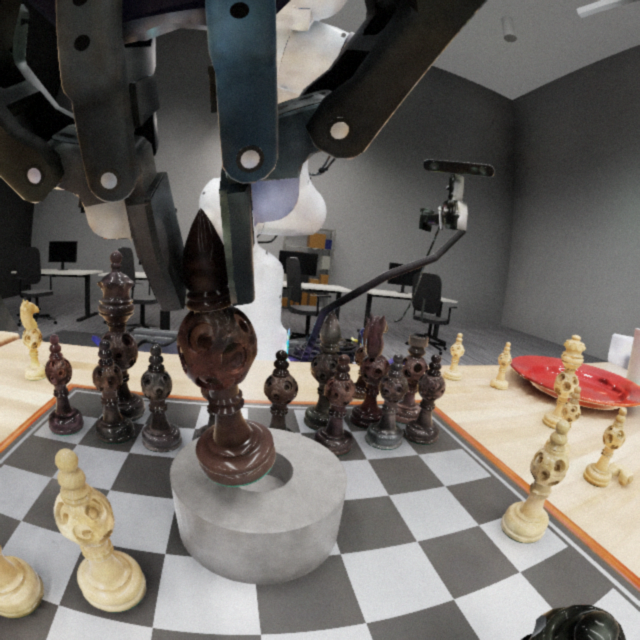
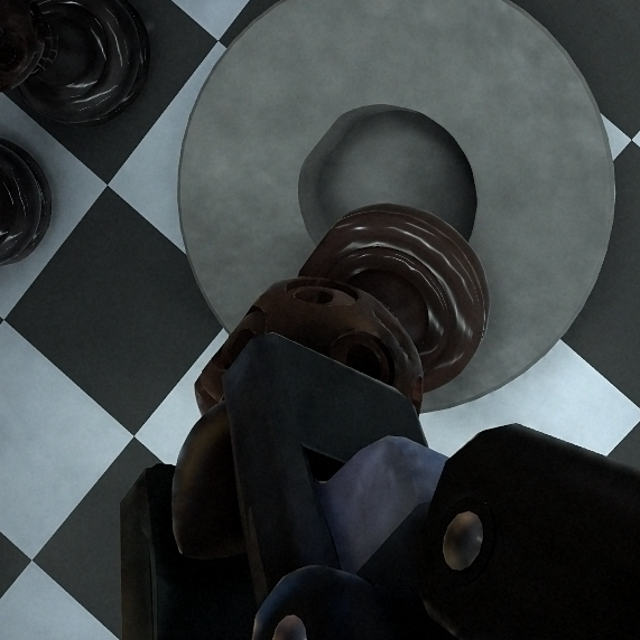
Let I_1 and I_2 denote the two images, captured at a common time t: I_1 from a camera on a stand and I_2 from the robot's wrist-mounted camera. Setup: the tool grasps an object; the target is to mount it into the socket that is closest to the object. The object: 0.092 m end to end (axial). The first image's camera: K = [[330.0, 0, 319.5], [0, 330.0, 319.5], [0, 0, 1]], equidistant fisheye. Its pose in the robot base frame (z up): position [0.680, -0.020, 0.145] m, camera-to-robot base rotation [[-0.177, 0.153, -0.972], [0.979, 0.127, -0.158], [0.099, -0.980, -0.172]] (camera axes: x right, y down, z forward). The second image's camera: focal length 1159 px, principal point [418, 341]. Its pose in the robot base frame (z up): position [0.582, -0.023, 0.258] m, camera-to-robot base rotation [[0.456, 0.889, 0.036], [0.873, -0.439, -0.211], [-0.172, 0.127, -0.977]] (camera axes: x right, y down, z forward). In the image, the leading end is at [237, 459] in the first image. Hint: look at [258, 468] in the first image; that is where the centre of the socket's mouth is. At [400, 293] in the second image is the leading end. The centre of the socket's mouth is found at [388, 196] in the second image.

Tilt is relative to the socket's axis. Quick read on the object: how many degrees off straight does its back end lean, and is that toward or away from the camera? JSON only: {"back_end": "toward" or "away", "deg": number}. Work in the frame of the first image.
{"back_end": "toward", "deg": 5}
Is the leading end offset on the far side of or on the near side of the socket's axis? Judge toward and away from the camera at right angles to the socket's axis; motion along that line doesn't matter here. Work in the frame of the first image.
Near side
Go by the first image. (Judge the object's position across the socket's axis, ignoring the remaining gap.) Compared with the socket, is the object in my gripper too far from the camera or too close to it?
It's too close to the camera.
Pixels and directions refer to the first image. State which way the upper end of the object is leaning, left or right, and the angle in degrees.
Left, 9 degrees
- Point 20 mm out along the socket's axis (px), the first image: [259, 430]
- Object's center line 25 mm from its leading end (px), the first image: [226, 406]
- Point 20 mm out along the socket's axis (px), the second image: [363, 197]
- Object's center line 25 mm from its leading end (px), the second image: [363, 339]
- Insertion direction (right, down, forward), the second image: [0.17, -0.13, 0.98]
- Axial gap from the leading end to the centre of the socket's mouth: 14.4 mm
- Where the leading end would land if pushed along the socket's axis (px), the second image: [415, 286]
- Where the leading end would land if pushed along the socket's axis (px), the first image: [238, 487]
